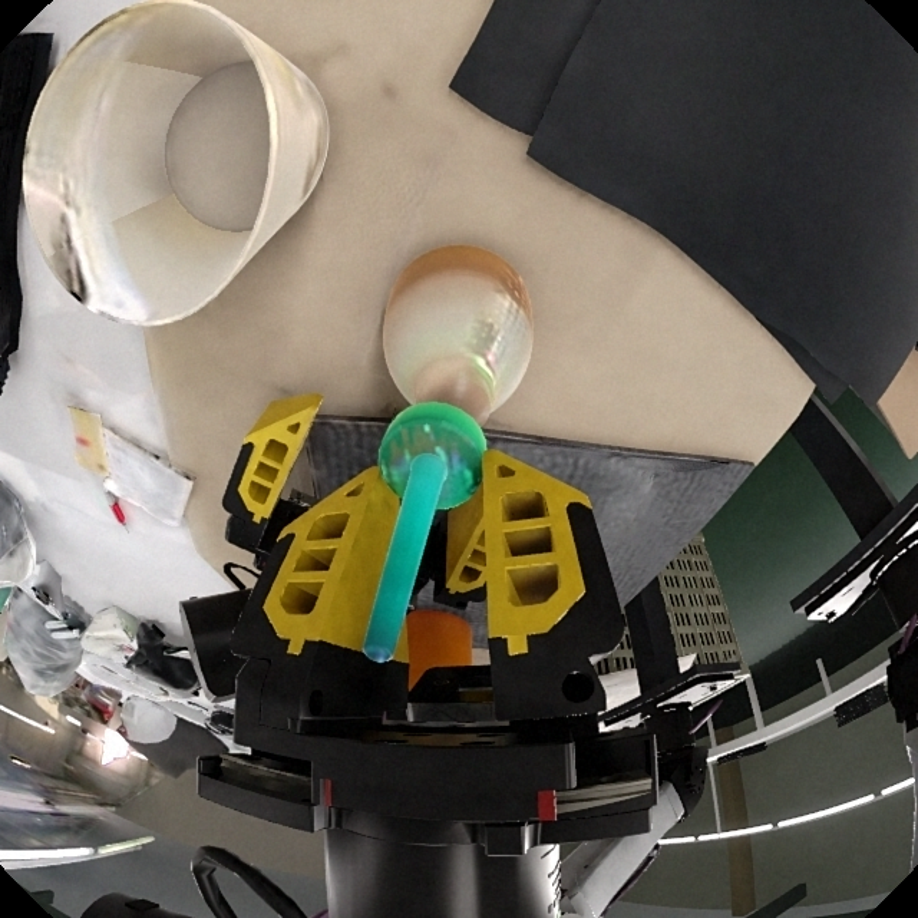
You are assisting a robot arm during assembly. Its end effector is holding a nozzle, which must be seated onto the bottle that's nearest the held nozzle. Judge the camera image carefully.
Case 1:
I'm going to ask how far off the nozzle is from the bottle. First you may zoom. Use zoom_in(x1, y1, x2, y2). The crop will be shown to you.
zoom_in(240, 360, 700, 820)
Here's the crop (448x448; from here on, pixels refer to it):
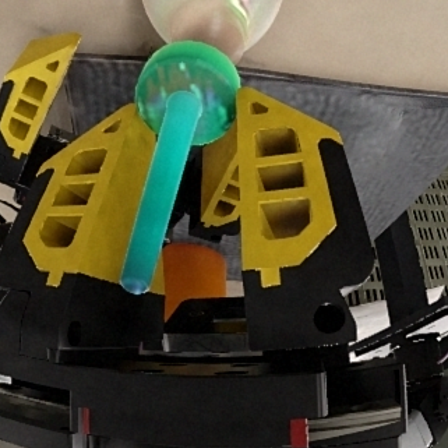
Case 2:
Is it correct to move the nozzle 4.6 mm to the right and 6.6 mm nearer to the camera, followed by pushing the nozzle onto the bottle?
No. Swing the nozzle's rear end 6° to the right and 12° further from the camera, pivoting on its leading end. Then make that move, and slide it straight on.
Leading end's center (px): (191, 85)
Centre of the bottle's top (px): (208, 46)
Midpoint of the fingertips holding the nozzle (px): (192, 103)
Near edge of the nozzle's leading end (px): (195, 40)
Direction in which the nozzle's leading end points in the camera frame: [0.11, -0.50, 0.86]
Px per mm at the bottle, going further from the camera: 2.4
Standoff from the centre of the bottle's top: 12.8 mm
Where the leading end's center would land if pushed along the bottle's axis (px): (193, 61)
